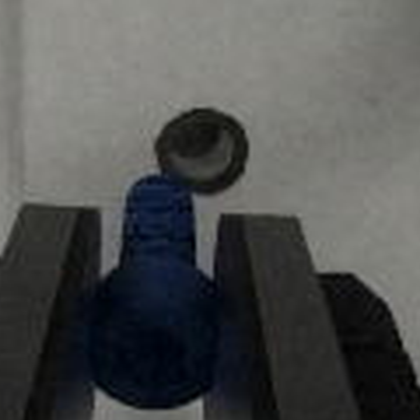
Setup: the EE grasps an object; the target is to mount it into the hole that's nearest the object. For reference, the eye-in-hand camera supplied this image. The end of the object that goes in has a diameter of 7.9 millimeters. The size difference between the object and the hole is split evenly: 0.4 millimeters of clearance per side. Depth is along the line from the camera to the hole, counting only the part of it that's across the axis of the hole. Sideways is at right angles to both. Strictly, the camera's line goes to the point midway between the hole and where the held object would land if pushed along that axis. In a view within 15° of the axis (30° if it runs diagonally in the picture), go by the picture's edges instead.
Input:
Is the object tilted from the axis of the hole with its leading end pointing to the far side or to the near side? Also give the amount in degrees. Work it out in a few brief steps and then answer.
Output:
If it were straight, the object would be seen about 24° from end-on
It's seen about 29° from end-on
Its back end leans 29 - 24 = 5° to the far side, so its leading end points to the near side
So: near side, 5°
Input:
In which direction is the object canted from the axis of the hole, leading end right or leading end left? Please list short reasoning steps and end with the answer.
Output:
Leading end at [159, 204]
20 mm back along its center line: [156, 308]
If it were straight, that would be at [181, 287]
The difference has a component of 31.2 px left
At about 10.66 px/mm, that's 31.2 / 10.66 = 2.9 mm
Its back end leans asin(2.9 / 20) = 8° that way, so its leading end points right
So: right
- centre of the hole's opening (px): [203, 152]
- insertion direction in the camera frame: [-0.05, -0.33, 0.94]
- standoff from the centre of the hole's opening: 16.9 mm
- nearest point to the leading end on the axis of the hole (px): [224, 200]
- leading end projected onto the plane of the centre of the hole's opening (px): [147, 155]
